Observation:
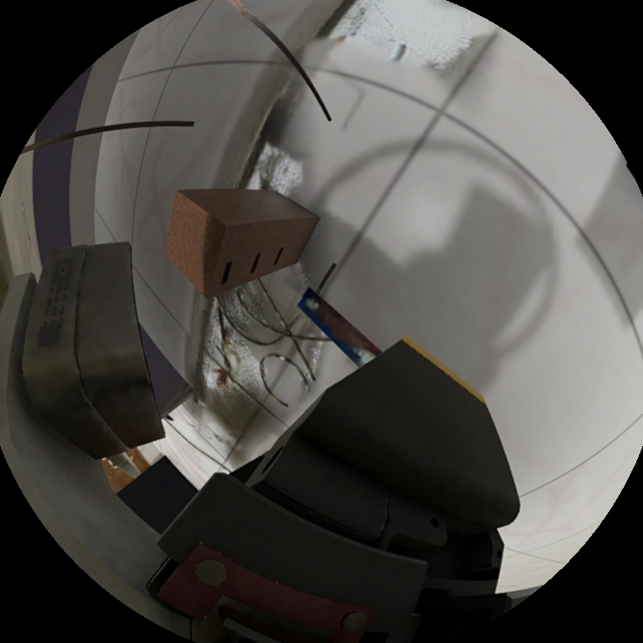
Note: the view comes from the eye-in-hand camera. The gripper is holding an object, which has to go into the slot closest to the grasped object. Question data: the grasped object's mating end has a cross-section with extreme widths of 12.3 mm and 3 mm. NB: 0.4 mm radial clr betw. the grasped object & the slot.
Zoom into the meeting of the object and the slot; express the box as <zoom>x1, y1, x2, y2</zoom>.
<zoom>200, 200, 410, 410</zoom>
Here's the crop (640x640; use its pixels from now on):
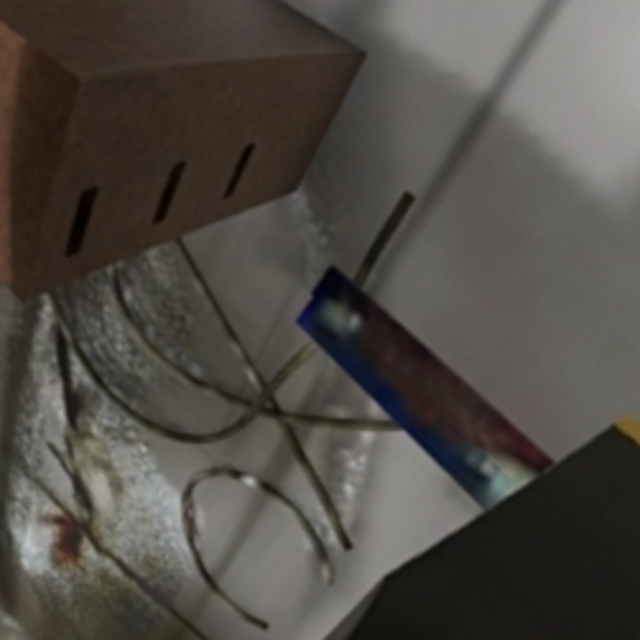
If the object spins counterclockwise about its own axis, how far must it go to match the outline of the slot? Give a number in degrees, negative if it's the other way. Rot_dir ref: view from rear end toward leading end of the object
15
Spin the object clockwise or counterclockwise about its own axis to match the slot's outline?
Counterclockwise
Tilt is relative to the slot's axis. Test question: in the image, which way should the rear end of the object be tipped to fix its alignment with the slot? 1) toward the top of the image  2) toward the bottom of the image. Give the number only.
1
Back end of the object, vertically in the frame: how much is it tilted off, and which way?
5°, down
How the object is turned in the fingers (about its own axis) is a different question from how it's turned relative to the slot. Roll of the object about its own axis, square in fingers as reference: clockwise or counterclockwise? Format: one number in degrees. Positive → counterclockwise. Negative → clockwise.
-15
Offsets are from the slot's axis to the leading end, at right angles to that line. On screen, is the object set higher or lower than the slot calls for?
higher
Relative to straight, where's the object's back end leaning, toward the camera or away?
It's leaning toward the camera.
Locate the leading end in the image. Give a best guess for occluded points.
[314, 293]
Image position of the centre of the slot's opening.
[168, 193]
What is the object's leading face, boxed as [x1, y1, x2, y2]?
[292, 265, 336, 320]
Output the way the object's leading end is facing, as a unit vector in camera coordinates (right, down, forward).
[-0.70, -0.67, 0.26]
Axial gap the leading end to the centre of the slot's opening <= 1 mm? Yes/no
No
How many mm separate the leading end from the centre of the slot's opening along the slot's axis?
32.1 mm
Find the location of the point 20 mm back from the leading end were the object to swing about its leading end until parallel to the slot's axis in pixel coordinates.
[414, 371]
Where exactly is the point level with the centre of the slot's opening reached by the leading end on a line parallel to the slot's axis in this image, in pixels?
[171, 182]
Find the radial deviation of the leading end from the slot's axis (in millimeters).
2.3
